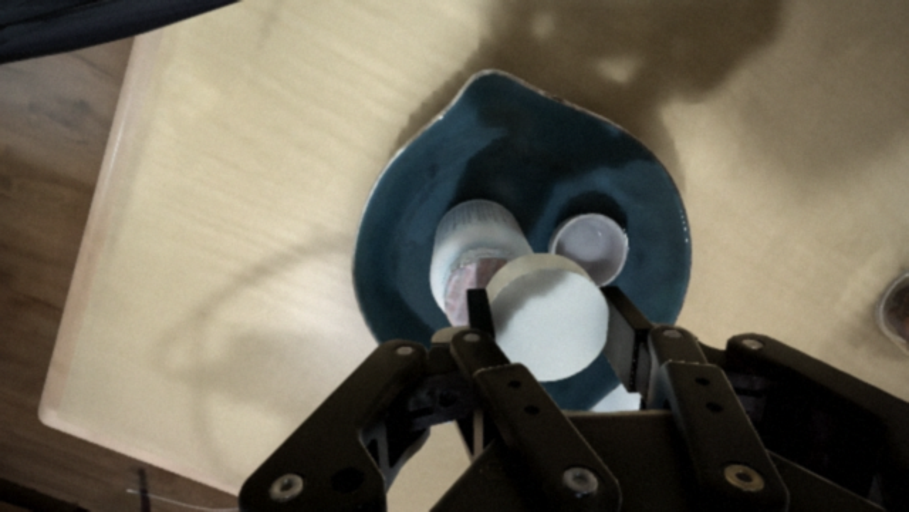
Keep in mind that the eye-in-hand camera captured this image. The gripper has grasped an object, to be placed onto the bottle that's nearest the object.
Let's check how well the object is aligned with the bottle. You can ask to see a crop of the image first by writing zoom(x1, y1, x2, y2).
zoom(420, 130, 740, 450)
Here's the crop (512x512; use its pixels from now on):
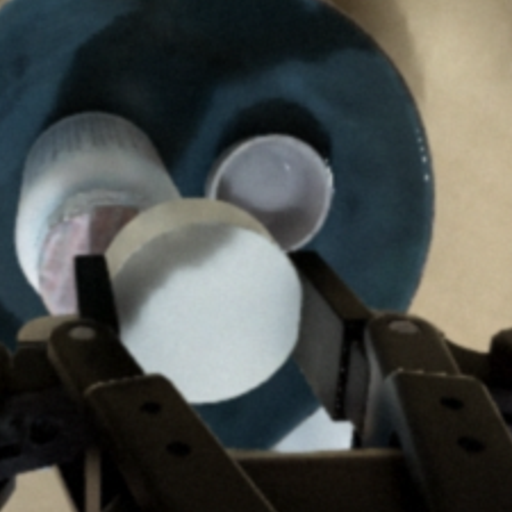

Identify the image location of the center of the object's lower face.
(190, 285)

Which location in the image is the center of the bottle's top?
(109, 274)

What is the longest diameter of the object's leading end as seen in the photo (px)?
186 px

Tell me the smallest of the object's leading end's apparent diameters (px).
167 px

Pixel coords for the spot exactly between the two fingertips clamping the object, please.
(189, 288)

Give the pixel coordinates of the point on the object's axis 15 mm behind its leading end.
(202, 313)

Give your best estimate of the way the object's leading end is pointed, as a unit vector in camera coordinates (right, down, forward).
[0.00, -0.30, 0.95]

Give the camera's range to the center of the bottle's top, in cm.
18.6 cm

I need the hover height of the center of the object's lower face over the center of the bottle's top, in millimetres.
12 mm

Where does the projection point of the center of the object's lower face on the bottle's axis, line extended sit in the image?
(113, 294)

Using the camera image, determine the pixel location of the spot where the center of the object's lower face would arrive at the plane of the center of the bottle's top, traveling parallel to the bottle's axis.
(182, 265)

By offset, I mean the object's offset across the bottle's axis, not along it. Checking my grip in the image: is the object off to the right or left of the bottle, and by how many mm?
Right, 18 mm

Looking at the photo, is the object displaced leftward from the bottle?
No
